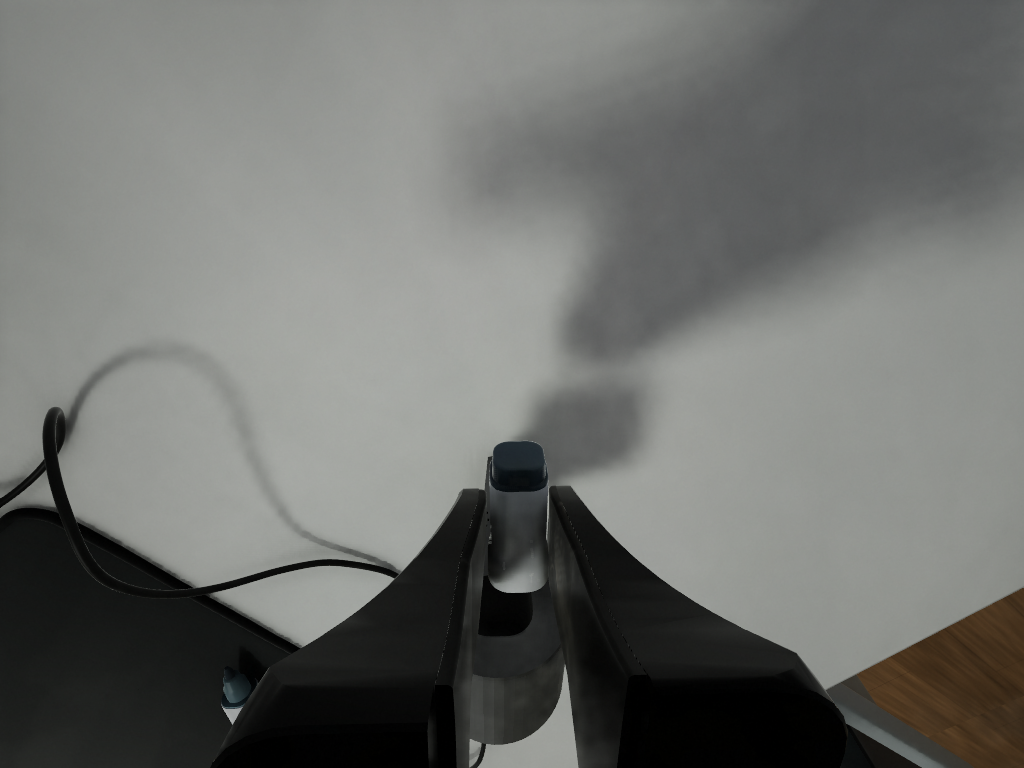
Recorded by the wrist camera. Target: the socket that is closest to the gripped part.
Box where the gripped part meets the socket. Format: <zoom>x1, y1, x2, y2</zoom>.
<zoom>350, 380, 670, 700</zoom>
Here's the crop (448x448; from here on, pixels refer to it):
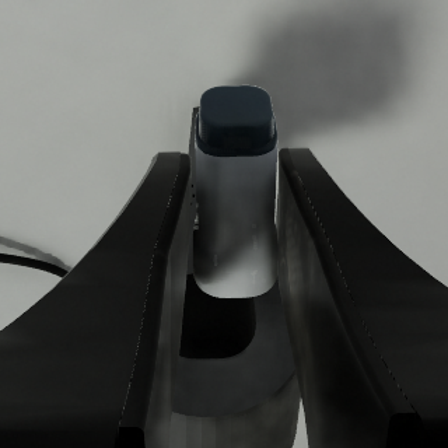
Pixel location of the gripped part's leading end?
(235, 262)
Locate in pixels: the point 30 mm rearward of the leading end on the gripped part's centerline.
(236, 133)
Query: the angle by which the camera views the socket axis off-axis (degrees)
35°
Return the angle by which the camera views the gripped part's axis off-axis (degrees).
41°
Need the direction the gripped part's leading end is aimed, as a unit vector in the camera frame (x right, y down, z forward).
[0.00, 0.89, 0.45]
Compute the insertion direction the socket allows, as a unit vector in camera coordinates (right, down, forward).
[-0.02, 0.88, 0.48]
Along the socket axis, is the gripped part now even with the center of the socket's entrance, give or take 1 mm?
No
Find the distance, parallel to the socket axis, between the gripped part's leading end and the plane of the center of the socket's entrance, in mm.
15 mm
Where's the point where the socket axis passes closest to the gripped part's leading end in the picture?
(208, 262)
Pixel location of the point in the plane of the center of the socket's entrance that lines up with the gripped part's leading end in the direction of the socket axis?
(233, 313)
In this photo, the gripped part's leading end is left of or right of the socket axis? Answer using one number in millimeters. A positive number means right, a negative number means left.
5
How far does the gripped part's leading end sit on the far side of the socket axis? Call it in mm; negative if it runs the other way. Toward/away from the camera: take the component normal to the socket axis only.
0
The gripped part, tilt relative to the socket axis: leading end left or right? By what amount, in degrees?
Right, 1°
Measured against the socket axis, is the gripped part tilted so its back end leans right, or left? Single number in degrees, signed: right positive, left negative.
-1
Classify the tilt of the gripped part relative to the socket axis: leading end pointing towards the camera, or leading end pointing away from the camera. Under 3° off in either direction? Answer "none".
none
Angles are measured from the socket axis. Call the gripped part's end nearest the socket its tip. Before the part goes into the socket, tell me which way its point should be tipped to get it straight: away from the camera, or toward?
Away
